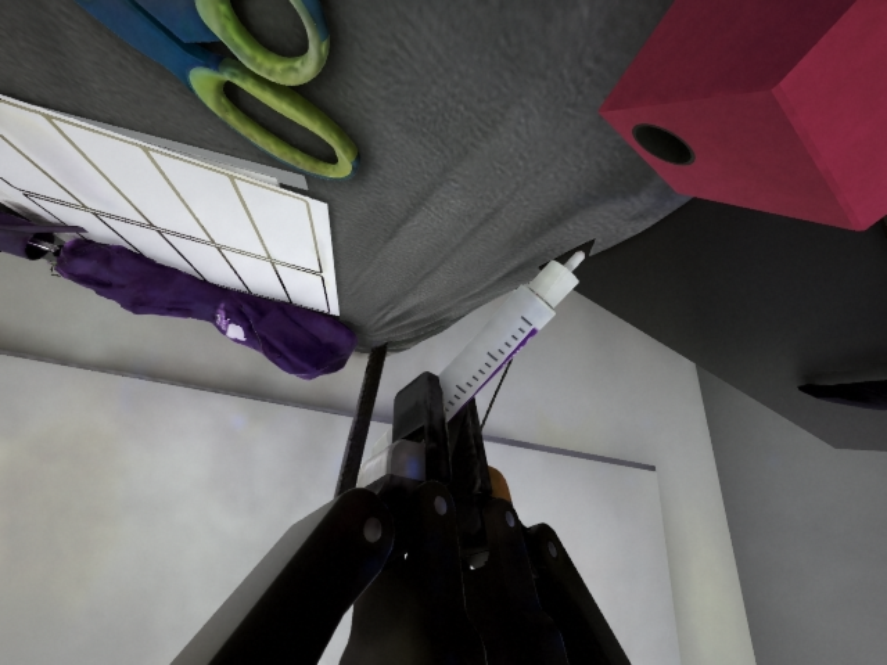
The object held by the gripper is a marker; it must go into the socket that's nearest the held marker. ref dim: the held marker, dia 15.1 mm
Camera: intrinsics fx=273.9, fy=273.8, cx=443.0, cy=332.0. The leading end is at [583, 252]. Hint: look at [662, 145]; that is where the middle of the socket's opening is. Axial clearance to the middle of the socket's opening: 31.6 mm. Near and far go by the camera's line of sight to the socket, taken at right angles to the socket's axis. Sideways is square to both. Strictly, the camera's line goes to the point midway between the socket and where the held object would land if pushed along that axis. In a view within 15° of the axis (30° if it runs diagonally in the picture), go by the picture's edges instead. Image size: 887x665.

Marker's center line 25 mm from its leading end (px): [527, 310]
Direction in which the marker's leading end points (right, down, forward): [0.64, -0.73, -0.25]
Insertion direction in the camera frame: [0.51, -0.73, -0.46]
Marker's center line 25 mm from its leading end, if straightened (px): [531, 312]
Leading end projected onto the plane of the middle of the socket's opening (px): [671, 150]
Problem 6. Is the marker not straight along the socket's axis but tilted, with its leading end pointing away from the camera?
Yes
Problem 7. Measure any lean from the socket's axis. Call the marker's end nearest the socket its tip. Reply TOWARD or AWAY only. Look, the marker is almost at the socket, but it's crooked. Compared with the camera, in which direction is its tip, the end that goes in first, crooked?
AWAY
